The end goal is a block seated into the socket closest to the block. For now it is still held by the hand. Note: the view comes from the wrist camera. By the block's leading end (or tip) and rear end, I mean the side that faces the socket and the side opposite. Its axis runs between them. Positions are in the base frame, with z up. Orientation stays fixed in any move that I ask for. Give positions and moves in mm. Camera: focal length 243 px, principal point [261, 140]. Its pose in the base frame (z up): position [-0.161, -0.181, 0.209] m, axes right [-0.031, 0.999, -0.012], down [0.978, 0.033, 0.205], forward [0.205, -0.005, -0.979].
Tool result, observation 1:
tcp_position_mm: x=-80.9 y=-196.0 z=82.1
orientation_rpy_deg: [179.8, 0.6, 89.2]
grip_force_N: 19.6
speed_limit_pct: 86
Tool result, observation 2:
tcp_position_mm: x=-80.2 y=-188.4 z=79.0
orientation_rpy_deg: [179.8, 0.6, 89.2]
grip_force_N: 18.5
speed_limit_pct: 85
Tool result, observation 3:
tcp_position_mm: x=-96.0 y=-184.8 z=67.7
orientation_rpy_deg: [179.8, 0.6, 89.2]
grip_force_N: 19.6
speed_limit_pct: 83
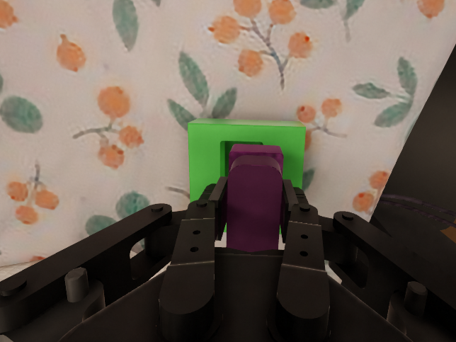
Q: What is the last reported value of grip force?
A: 19.6 N
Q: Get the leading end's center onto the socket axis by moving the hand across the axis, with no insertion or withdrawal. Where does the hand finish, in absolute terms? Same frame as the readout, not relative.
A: x=-92.0 y=-196.4 z=67.7
